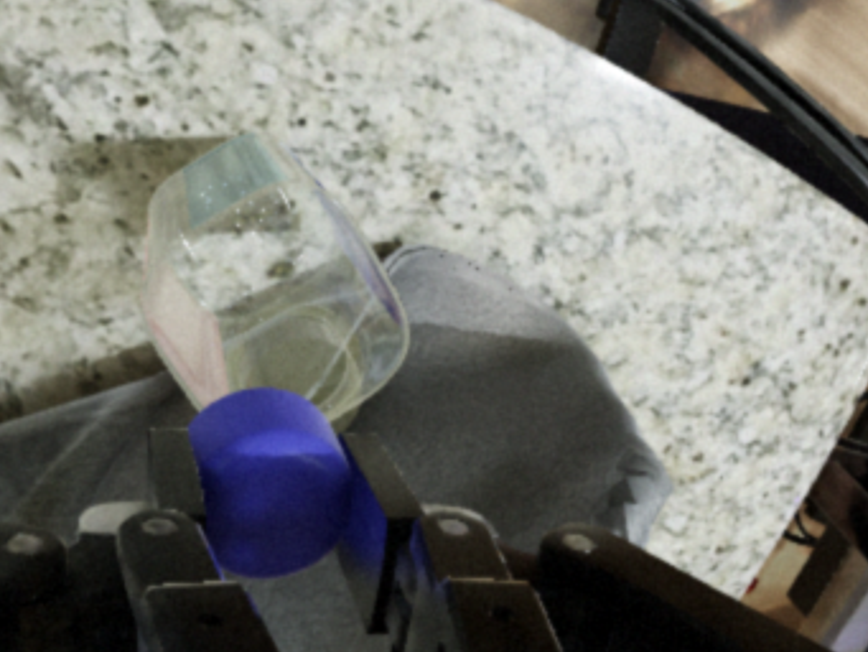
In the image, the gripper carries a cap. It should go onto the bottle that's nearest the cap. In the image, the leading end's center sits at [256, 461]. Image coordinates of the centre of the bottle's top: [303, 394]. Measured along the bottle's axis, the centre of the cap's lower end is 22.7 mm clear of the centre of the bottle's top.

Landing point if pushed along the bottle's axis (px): [247, 412]
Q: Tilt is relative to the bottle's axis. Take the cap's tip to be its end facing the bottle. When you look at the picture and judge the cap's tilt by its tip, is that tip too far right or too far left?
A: The tip is too far left.
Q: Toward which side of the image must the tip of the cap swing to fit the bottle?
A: Right
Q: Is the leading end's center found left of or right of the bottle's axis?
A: Left
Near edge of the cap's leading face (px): [237, 390]
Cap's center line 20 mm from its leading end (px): [274, 517]
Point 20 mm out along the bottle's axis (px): [317, 435]
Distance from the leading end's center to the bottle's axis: 12 mm
